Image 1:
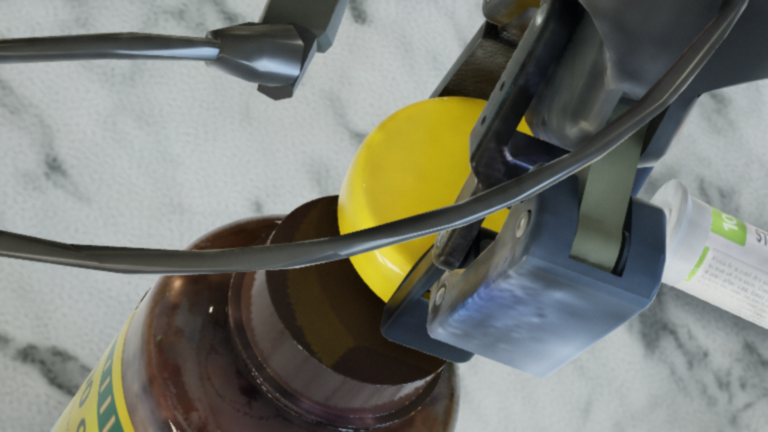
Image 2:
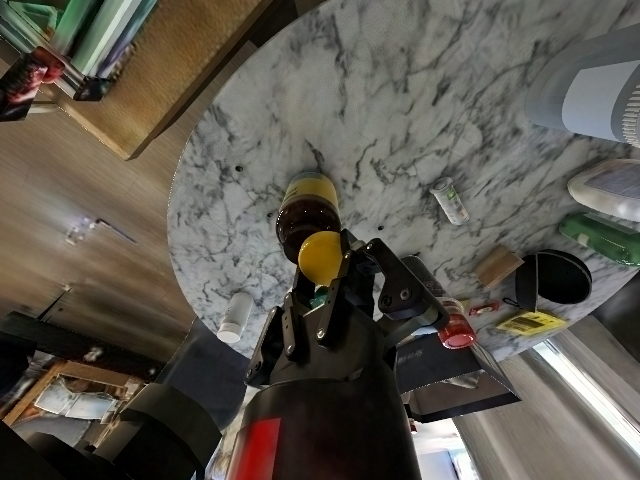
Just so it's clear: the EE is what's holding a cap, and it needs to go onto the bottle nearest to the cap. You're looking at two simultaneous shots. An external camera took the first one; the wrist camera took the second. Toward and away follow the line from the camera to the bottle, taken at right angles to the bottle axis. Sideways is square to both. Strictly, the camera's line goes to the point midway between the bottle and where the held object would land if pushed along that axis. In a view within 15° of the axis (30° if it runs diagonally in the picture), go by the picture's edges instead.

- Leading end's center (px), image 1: (458, 228)
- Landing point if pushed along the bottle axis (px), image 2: (327, 249)
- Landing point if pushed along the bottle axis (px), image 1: (436, 253)
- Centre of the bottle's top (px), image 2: (306, 249)
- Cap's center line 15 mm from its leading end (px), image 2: (326, 265)

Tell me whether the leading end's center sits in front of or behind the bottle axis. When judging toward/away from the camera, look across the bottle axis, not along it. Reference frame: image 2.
In front

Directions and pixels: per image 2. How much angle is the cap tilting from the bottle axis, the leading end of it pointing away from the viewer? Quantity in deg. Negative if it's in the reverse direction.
5

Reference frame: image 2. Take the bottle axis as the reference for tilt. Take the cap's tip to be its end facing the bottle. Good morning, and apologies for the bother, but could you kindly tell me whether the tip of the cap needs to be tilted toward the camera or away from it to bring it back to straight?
Toward
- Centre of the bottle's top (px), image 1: (367, 288)

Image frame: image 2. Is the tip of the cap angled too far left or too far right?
Too far right
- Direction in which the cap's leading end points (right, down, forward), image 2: [0.12, -0.48, 0.87]
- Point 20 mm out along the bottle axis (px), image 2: (305, 262)
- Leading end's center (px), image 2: (328, 256)

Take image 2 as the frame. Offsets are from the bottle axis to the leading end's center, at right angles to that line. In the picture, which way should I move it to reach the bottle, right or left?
left
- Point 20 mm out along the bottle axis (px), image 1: (402, 245)
